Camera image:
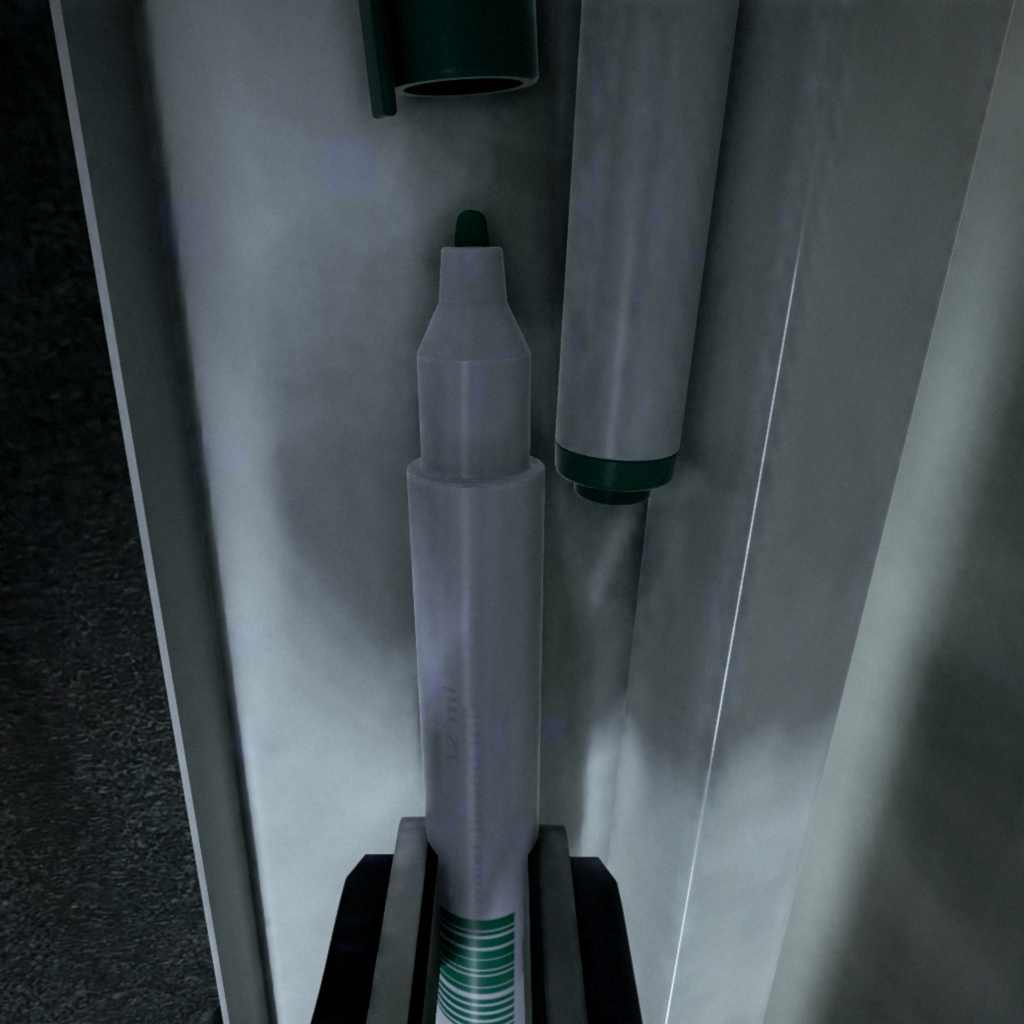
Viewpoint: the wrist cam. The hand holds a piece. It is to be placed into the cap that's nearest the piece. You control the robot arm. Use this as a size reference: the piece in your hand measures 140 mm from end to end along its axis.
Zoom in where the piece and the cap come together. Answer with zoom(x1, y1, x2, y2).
zoom(180, 0, 750, 570)
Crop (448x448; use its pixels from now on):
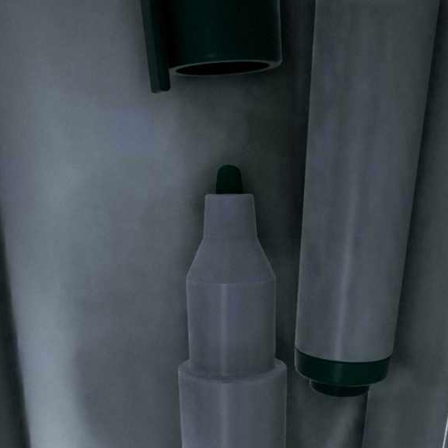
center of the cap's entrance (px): (222, 68)
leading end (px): (228, 164)
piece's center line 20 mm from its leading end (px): (231, 303)
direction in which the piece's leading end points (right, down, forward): [0.00, -0.95, -0.32]
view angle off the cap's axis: 84°
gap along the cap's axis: 1.30 cm
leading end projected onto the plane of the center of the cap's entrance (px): (220, 61)
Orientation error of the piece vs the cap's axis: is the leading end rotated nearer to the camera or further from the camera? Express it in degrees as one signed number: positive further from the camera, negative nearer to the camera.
5
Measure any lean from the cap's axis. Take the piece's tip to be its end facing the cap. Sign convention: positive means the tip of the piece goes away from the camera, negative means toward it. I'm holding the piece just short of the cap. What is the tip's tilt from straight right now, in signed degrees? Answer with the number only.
5
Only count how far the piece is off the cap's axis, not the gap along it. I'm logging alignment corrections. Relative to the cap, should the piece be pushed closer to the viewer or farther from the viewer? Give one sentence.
It should be pushed farther from the viewer.
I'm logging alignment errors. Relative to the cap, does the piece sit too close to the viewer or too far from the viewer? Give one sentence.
It sits too close to the viewer.
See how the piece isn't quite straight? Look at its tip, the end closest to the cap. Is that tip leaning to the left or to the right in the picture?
Right
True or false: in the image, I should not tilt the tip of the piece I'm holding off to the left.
False
